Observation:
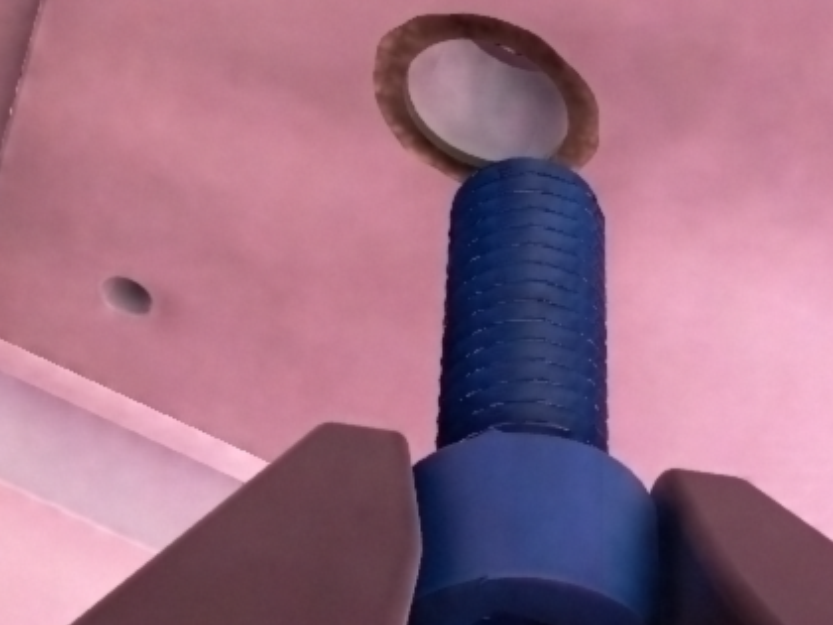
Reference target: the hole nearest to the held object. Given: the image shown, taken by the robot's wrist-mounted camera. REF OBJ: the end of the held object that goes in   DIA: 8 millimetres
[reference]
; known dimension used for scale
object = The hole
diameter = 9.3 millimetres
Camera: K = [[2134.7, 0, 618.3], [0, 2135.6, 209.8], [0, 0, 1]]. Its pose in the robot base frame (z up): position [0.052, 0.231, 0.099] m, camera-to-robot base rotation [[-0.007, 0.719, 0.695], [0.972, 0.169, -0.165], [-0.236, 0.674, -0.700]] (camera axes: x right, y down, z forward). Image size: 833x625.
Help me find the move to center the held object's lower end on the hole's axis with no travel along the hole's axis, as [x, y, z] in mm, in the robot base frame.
[-0.3, -4.4, 0.0]
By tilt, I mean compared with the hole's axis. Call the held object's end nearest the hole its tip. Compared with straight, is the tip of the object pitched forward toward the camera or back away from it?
The tip is pitched back away from the camera.
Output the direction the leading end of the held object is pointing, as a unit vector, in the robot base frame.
[0.01, -0.25, -0.97]
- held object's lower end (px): (527, 215)
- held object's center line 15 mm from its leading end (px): (522, 435)
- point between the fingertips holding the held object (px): (538, 515)
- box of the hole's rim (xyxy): [403, 39, 567, 170]
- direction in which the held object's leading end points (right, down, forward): [-0.02, -0.69, 0.73]
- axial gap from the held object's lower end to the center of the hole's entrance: 7.4 mm
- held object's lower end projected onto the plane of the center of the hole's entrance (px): (563, 123)
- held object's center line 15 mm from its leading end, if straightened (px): (442, 430)
